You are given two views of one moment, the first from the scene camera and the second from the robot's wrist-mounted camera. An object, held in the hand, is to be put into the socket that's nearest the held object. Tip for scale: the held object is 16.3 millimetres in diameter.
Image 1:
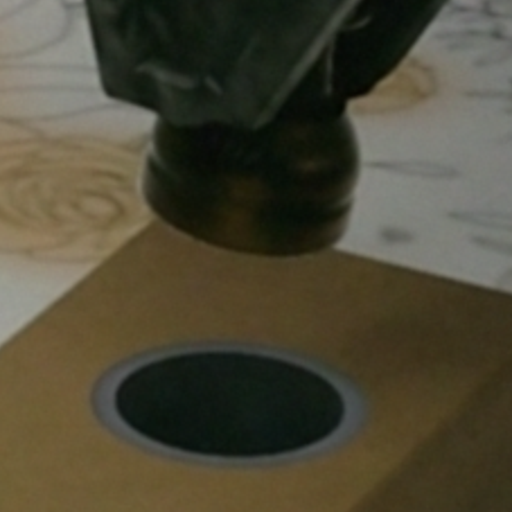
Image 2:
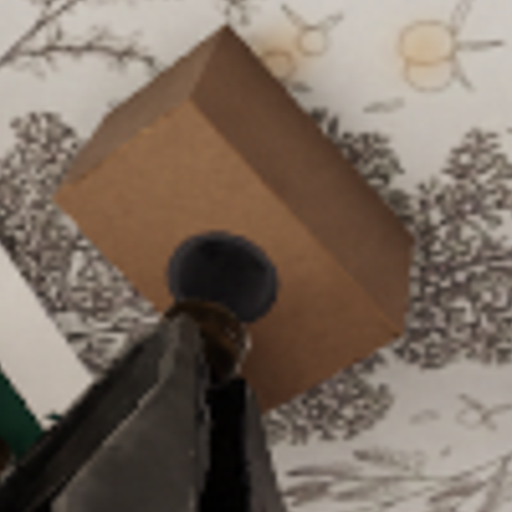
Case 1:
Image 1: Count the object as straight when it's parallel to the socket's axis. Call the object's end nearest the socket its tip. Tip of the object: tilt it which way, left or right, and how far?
9° to the right
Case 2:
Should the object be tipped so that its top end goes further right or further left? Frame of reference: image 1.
left
